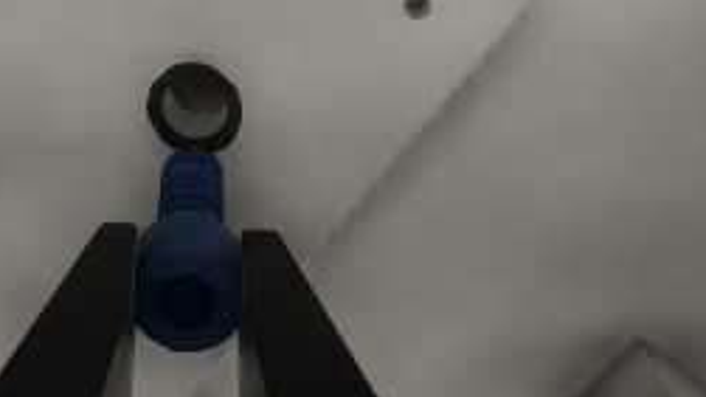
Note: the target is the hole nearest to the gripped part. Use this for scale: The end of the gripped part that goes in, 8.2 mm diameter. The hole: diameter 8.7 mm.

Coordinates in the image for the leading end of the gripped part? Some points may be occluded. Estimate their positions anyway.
(192, 173)
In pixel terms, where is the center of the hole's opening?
(194, 109)
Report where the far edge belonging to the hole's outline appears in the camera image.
(186, 139)
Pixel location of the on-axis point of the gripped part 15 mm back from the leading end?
(189, 234)
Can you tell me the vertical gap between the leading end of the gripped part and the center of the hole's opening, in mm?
3
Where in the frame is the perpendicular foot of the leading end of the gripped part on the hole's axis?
(192, 116)
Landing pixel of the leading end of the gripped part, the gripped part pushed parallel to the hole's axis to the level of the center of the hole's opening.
(194, 165)
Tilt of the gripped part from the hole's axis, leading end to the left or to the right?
left
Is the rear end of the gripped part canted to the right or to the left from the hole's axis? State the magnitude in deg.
5° right
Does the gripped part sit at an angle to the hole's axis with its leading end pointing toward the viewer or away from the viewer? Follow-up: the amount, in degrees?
4° toward
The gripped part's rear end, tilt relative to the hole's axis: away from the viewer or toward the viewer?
away
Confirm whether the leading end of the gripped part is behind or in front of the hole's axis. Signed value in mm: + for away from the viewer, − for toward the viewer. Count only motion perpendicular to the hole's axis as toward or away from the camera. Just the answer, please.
8
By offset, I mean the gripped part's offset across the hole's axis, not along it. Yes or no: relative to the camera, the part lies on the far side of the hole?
Yes
